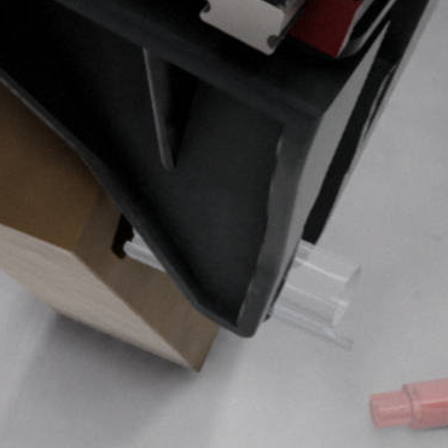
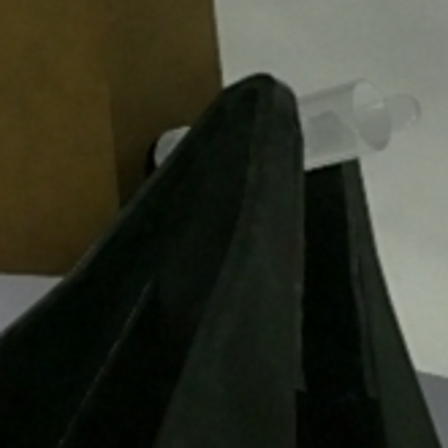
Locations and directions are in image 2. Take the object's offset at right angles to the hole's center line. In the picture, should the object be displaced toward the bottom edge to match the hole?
Yes
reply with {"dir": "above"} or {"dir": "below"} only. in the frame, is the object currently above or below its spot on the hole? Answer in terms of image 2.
{"dir": "above"}
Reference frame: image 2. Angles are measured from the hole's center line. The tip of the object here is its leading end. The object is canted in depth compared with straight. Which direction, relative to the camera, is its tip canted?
Toward the camera
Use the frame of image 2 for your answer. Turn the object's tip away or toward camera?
away
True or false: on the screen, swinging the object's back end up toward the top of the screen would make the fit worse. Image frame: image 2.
True
